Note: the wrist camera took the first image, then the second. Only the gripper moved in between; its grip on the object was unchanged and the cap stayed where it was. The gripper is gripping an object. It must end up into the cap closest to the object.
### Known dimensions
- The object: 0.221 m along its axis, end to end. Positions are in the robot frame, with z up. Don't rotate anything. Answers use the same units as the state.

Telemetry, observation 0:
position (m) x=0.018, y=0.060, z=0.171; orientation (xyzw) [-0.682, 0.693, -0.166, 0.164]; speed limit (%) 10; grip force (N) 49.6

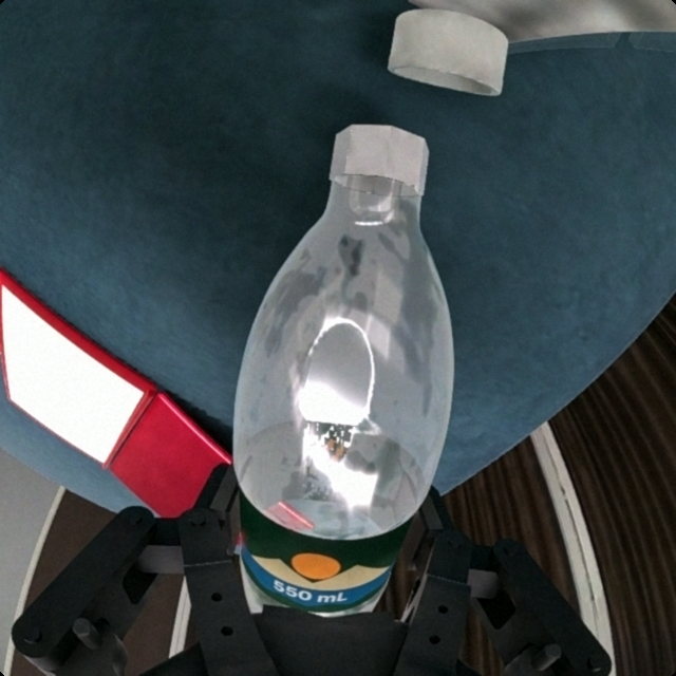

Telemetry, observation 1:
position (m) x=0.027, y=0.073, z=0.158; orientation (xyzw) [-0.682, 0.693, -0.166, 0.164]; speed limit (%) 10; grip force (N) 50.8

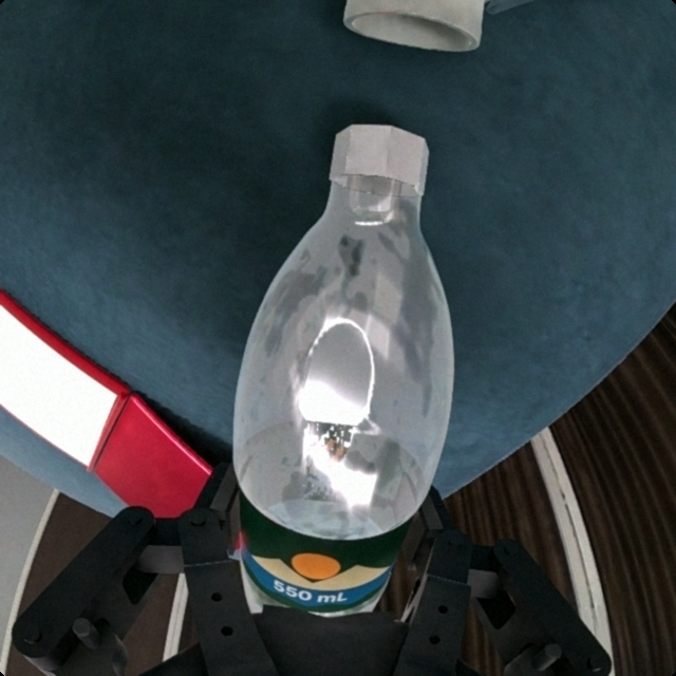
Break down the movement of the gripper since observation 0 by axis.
x=0.009, y=0.013, z=-0.013
